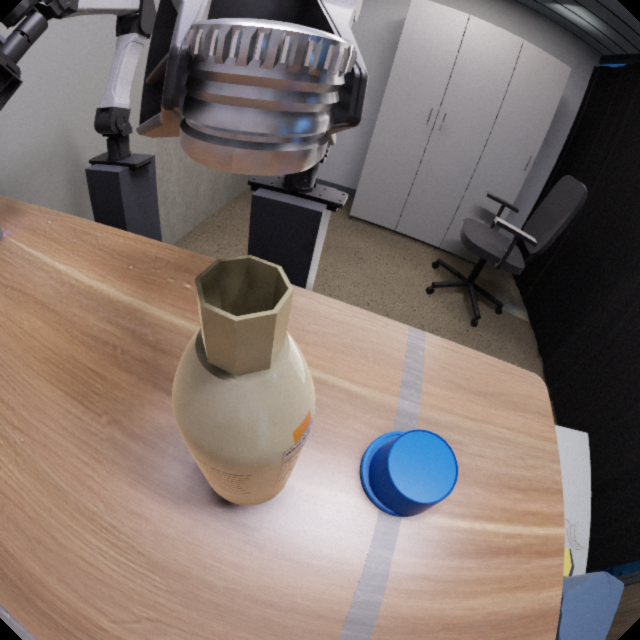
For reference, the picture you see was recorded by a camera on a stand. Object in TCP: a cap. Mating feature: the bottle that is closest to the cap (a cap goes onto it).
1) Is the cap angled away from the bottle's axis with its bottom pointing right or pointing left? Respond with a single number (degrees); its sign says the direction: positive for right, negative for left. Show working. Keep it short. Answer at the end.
Bottom at (252, 145)
20 mm back along its center line: (266, 63)
If it were straight, that would be at (264, 62)
The difference has a component of 2.8 px right
At about 4.82 px/mm, that's 2.8 / 4.82 = 0.6 mm
Its tail end leans asin(0.6 / 20) = 2° that way, so its bottom points left
Final answer: -2

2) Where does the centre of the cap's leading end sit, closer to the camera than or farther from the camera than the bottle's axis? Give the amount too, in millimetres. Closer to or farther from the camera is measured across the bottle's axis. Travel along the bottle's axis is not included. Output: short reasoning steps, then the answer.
Bottom at (252, 145), bottle at (243, 283)
Gap along the axis ≈ 36.1 mm
Pushed straight on, it lands at (242, 267)
Its miss has a component of 15.9 px farther from the camera
Scale that way ≈ 2.19 px/mm
Offset = 15.9 / 2.19 = 7.3 mm
Final answer: 7.3 mm farther

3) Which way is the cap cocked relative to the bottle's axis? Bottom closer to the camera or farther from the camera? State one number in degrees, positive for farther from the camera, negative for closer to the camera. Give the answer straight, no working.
7
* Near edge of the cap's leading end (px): (248, 176)
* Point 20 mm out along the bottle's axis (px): (247, 219)
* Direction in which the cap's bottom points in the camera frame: [-0.24, 0.59, 0.77]
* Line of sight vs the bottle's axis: 50°
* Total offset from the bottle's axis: 7.2 mm
